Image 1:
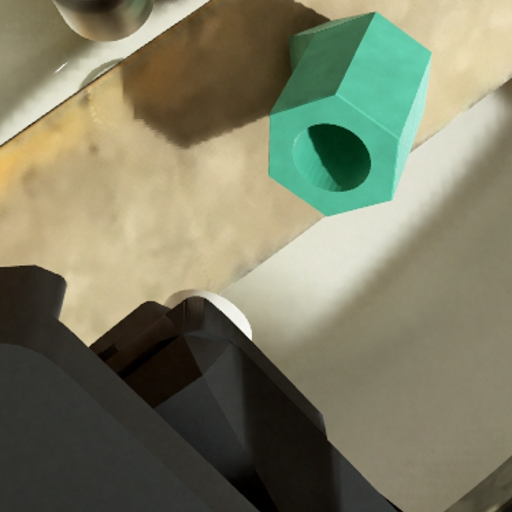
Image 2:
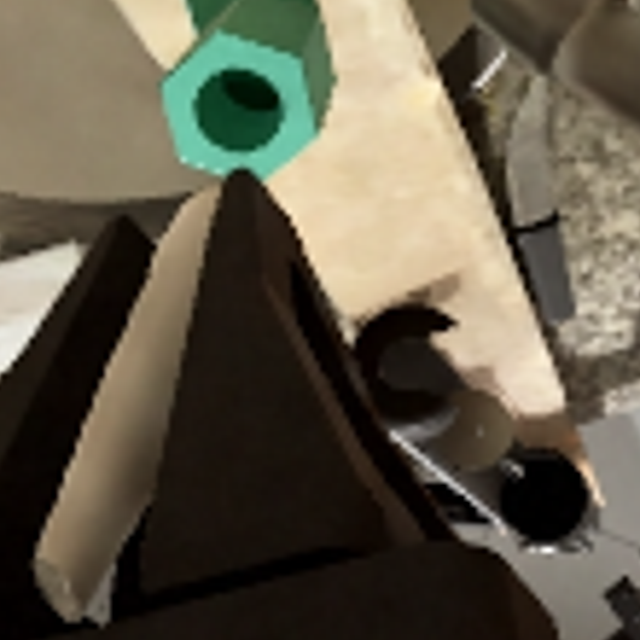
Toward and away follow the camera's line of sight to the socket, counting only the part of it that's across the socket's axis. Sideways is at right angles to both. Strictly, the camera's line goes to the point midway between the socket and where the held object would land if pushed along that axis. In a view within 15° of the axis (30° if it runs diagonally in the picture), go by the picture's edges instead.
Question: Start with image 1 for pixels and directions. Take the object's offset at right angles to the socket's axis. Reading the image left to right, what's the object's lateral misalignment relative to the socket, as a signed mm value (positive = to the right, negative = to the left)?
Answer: -8 mm

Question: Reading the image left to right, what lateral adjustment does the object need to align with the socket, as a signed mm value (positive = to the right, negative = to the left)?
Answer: +8 mm

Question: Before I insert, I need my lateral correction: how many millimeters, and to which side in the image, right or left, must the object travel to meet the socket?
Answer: 8 mm, right

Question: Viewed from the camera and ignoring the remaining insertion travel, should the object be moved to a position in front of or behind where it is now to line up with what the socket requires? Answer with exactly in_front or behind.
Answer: behind
